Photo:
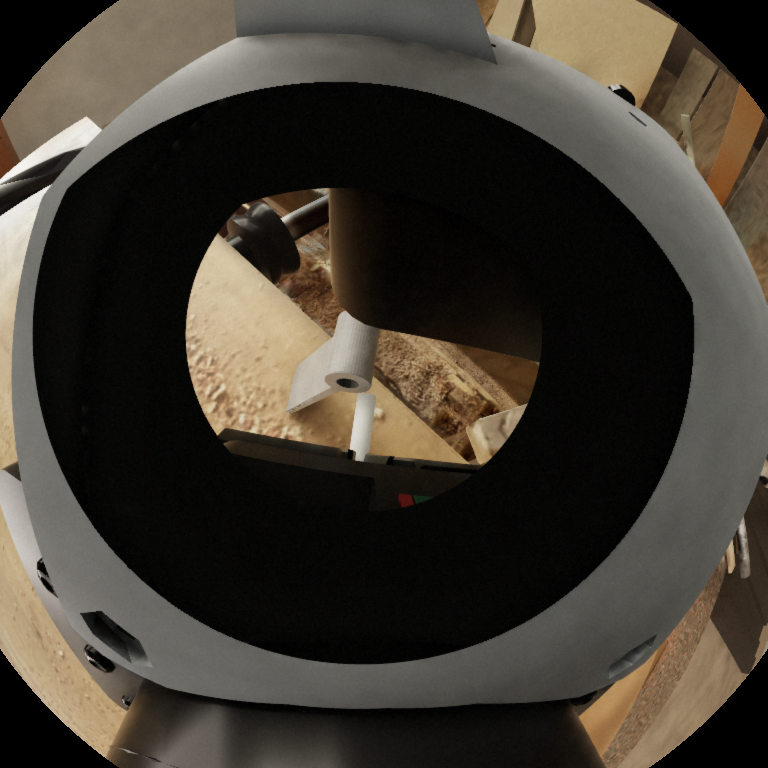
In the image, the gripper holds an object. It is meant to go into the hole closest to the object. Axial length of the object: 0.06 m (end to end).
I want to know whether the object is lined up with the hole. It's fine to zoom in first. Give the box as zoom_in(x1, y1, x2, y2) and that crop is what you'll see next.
zoom_in(330, 360, 440, 470)
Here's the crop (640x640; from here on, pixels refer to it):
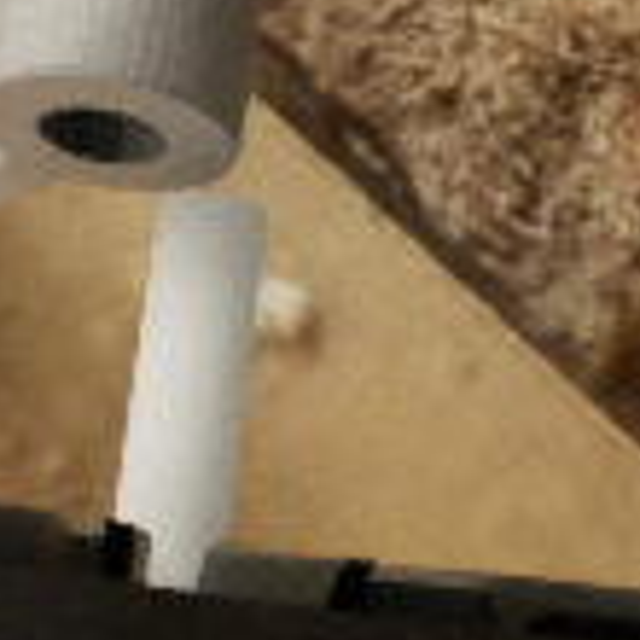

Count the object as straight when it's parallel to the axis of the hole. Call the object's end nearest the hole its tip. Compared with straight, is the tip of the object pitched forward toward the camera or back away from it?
The tip is pitched forward toward the camera.

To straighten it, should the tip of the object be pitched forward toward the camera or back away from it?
The tip should be pitched back away from the camera.

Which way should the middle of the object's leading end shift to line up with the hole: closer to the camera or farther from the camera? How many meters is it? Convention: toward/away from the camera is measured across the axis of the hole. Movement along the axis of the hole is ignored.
closer, 0.0037 m

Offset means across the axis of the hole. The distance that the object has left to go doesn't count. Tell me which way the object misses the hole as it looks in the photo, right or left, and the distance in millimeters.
Right, 8.6 millimeters

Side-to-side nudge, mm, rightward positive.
-8.6 mm

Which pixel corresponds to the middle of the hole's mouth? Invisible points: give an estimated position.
[102, 136]

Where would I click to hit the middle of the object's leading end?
[214, 209]

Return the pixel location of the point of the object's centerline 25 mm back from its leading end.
[166, 558]

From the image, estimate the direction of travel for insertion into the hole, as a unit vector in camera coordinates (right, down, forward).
[0.12, -0.90, 0.41]

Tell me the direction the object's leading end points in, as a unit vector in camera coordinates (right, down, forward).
[0.12, -0.94, 0.33]

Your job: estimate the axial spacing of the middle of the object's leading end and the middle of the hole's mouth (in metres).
0.0025 m

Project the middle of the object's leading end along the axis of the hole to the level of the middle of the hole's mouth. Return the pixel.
[219, 177]

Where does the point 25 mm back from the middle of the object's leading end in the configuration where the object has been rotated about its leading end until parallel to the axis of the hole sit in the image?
[162, 553]
